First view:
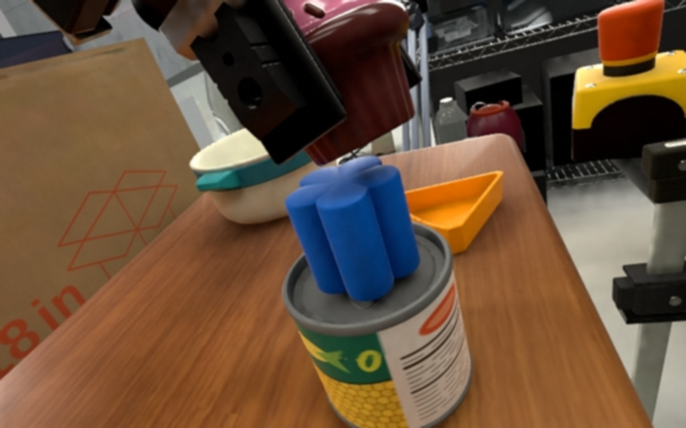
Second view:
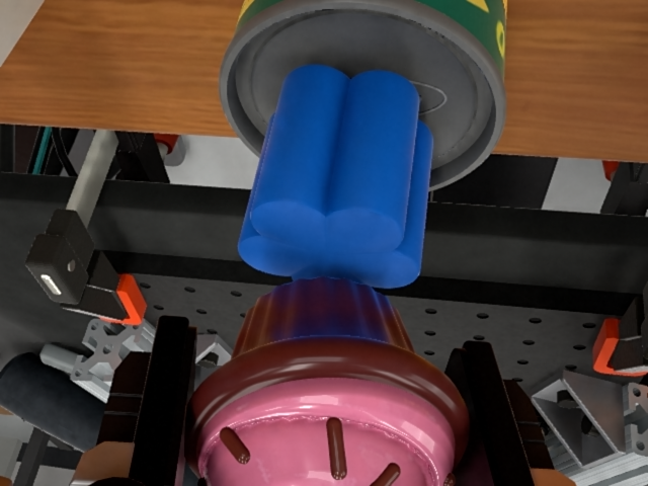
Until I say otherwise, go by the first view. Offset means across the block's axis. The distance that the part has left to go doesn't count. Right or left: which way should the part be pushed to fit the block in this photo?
It should be pushed to the left.
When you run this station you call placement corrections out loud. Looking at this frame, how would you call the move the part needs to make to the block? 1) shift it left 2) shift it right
1
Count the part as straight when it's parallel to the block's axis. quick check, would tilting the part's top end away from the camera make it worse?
yes
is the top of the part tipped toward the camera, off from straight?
no
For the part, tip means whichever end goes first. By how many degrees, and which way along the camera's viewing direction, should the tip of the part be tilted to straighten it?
15.5° away from the camera
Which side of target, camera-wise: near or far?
Near.
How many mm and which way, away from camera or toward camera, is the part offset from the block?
3.8 mm toward the camera.
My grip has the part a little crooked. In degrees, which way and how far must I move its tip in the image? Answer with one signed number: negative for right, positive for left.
10.9°
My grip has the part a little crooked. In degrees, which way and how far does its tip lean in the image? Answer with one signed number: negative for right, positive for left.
-10.9°
